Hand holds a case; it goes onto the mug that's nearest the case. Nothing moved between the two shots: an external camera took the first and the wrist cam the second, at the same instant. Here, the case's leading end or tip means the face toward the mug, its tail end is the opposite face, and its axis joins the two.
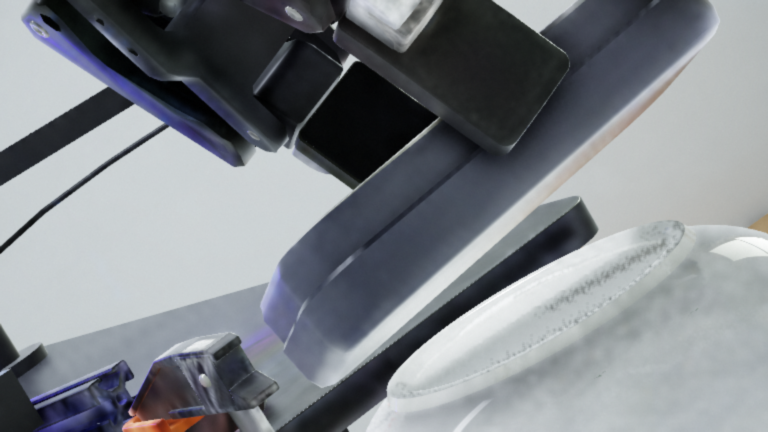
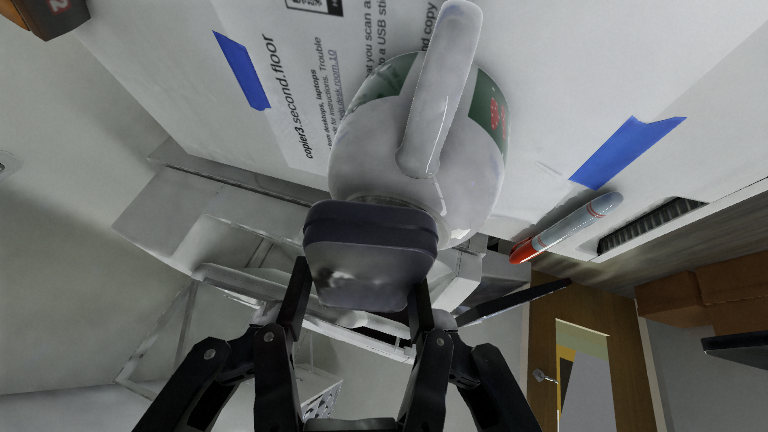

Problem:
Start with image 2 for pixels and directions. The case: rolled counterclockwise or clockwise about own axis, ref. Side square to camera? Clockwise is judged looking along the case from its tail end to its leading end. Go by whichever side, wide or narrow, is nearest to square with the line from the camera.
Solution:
clockwise
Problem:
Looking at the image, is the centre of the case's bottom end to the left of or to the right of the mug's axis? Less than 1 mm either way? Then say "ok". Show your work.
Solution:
Leading end at (368, 253), mug at (393, 228)
Gap along the axis ≈ 19.0 mm
Pushed straight on, it lands at (378, 226)
Its miss has a component of 15.3 px left
Scale that way ≈ 1.6 px/mm
Offset = 15.3 / 1.6 = 9.6 mm
Answer: left
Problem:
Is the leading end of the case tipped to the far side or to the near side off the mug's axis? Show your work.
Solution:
If it were straight, the case would be seen about 71° from end-on
It's seen about 63° from end-on
Its tail end leans 71 - 63 = 8° to the near side, so its leading end points to the far side
Answer: far side
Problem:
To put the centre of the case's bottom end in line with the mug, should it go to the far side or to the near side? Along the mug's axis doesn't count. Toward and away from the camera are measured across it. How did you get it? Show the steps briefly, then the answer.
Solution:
Image 2: leading end at (368, 253), mug at (393, 228)
Image 1: leading end at (521, 211), mug at (534, 307)
Let g be the gap along the axis, d the offset away from image 2's camera, and s the offset to the right in image 2
s ≈ -9.6 mm
In image 2 it looks 18.8 mm out along the axis: 0.89 g + 0.45 d + 0.02 s = 18.8
In image 1 it looks 6.9 mm across the axis (right is positive): 0.96 d - 0.29 s = 6.9
Solving: g = 19.2 mm, d = 4.3 mm
Answer: near side
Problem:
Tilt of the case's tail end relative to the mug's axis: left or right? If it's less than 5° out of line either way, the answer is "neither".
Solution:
right
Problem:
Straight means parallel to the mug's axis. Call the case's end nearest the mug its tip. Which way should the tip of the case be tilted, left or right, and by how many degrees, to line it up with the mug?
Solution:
Right, 15 degrees
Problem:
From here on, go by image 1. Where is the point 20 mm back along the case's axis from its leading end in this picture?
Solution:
(450, 134)
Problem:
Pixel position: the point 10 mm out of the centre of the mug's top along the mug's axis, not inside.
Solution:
(509, 263)
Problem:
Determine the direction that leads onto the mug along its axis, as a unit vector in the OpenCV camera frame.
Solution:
[0.50, 0.86, 0.13]
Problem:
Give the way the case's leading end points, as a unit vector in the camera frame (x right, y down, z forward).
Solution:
[0.67, 0.74, -0.09]
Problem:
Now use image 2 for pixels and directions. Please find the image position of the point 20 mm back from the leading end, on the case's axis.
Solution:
(366, 286)
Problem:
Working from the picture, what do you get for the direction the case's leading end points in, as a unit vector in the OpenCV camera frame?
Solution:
[0.02, -0.81, 0.59]
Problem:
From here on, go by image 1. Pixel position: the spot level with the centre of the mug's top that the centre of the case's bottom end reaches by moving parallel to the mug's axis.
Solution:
(569, 296)
